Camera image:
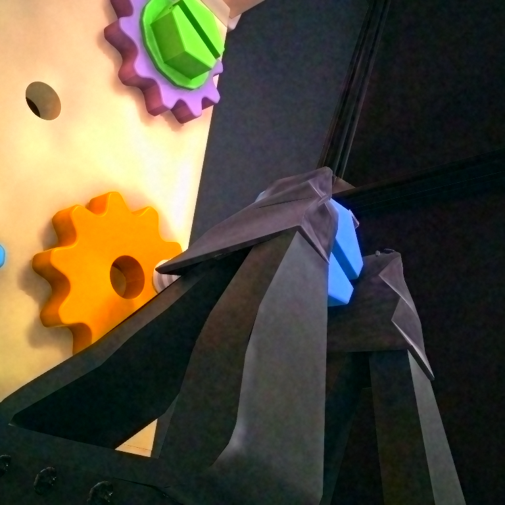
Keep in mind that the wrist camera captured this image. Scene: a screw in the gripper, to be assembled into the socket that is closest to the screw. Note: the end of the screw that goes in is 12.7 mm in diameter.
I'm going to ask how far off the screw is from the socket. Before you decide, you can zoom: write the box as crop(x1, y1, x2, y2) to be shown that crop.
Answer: crop(90, 210, 190, 310)
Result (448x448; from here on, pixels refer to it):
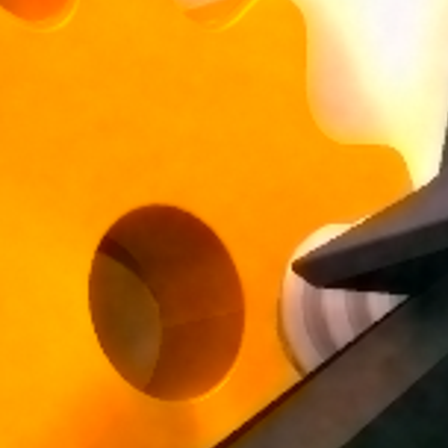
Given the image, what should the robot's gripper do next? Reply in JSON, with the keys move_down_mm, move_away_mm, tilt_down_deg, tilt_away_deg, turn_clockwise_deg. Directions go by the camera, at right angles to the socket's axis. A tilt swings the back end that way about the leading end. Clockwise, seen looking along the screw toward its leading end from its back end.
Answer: {"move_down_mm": -2.6, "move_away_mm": -2.7, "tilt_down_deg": -1, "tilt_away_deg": 2, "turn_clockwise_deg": 0}
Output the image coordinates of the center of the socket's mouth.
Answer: [169, 302]
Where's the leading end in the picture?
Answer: [329, 306]
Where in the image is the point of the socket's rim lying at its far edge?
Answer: [242, 286]
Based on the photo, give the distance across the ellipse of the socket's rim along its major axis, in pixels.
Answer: 198
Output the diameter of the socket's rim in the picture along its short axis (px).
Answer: 152
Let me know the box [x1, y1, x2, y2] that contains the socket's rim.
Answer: [90, 205, 244, 401]
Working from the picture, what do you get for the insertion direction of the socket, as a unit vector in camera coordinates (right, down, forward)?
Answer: [-0.79, 0.18, 0.59]
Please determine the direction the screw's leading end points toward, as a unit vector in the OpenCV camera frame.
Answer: [-0.77, 0.16, 0.62]
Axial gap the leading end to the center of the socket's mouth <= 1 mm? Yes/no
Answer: No
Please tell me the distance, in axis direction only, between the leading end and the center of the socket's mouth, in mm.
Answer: 12.2
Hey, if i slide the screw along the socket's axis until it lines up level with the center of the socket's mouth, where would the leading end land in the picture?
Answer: [207, 333]
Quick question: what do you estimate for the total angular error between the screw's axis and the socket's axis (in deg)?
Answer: 1.9
